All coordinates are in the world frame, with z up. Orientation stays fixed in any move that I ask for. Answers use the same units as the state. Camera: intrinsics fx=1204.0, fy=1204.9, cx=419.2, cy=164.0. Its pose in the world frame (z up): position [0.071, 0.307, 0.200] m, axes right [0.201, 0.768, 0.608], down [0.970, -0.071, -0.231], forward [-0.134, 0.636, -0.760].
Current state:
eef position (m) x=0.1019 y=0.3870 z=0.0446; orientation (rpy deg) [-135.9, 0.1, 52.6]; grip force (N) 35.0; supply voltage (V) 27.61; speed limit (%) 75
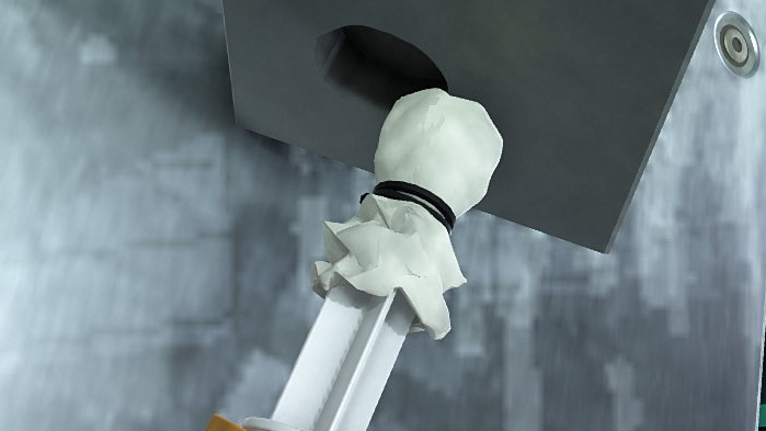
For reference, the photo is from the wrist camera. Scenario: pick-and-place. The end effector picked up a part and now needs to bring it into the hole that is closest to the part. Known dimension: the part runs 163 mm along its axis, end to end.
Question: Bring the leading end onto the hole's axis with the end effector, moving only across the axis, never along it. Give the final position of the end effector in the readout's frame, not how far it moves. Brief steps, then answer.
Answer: Now at x=0.1019 y=0.3870 z=0.0446
Move by x=-0.0054 y=-0.0064 z=-0.0146
x: 0.1019 - 0.0054 = 0.0965
y: 0.3870 - 0.0064 = 0.3806
z: 0.0446 - 0.0146 = 0.0300
=> x=0.0965 y=0.3806 z=0.0300
